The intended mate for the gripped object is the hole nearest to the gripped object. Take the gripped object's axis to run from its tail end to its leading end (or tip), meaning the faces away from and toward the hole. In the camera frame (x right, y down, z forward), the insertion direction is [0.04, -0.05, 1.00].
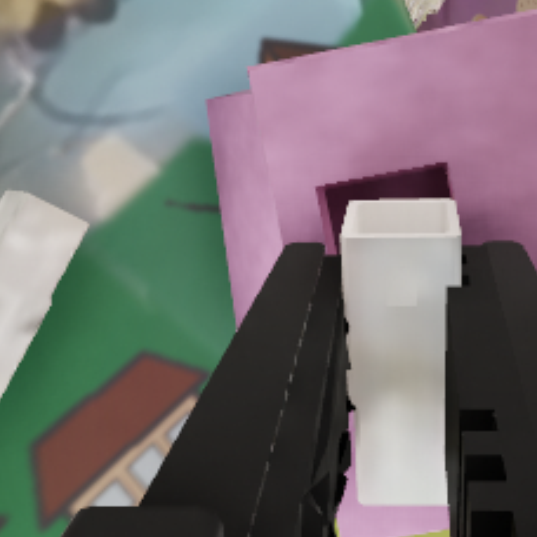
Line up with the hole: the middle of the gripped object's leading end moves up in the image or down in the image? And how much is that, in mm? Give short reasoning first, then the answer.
Leading end at (404, 327), hole at (408, 319)
Gap along the axis ≈ 3.5 mm
Pushed straight in, it lands at (404, 319)
Its miss has a component of 0.2 px down in the image
Scale that way ≈ 9.73 px/mm
Offset = 0.2 / 9.73 = 0.0 mm
Final answer: 0.0 mm

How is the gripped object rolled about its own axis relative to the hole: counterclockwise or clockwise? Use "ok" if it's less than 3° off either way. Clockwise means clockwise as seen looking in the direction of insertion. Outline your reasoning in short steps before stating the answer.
Across its leading end, its midline runs from (354, 327) to (453, 326)
Matched to the hole, that would run from (355, 335) to (453, 319)
So it's rolled about 10° clockwise
Final answer: Clockwise

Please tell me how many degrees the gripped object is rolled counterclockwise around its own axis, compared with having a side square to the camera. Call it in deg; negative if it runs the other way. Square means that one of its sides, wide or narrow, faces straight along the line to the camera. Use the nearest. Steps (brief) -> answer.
Across its leading end, its midline runs from (354, 327) to (453, 326)
Square to the camera, that would run from (354, 326) to (453, 328)
So it's rolled about 2° counterclockwise
Final answer: 2

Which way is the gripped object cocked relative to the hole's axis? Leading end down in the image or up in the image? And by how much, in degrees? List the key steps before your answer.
Leading end at (404, 327)
10 mm back along its center line: (403, 384)
If it were straight, that would be at (402, 355)
The difference has a component of 30.0 px down in the image
At about 11.82 px/mm, that's 30.0 / 11.82 = 2.5 mm
Its tail end leans asin(2.5 / 10) = 14° that way, so its leading end points up in the image
Final answer: Up, 14°
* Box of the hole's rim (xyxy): [314, 161, 501, 472]
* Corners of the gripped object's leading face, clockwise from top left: (349, 200), (454, 198), (453, 440), (359, 441)
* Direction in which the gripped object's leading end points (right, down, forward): [0.03, -0.31, 0.95]
